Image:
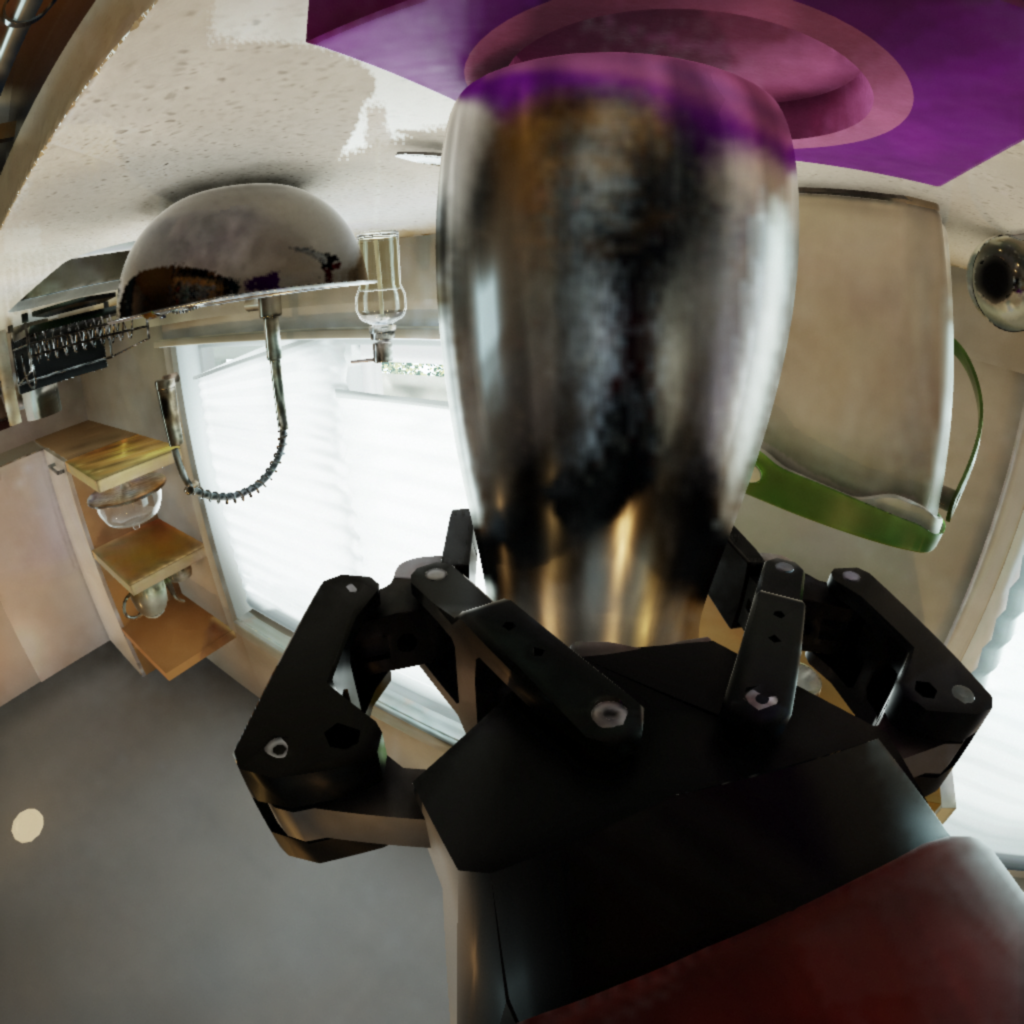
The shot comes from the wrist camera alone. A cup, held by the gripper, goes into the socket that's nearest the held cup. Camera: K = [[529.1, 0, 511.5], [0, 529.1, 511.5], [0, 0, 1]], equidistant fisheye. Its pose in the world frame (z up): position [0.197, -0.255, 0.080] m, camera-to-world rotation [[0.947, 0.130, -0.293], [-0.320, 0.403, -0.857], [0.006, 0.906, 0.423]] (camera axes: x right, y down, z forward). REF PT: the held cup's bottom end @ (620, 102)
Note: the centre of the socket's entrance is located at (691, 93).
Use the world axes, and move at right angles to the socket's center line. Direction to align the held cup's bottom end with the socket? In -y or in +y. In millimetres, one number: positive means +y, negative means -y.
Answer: -2

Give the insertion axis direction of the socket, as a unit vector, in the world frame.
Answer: [0.00, 0.00, -1.00]

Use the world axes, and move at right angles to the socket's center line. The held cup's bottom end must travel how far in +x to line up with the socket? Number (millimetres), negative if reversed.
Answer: 17

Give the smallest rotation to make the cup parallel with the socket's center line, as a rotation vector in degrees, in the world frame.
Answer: [-4, 0, 0]

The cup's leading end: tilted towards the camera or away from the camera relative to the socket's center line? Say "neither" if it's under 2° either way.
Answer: Towards

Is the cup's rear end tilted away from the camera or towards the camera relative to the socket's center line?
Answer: Away

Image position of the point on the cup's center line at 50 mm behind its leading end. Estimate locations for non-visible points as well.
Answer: (621, 298)

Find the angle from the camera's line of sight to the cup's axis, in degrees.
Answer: 75°

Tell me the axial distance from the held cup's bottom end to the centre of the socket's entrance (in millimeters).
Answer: 4 mm

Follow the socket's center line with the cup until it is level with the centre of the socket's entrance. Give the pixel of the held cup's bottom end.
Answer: (620, 89)
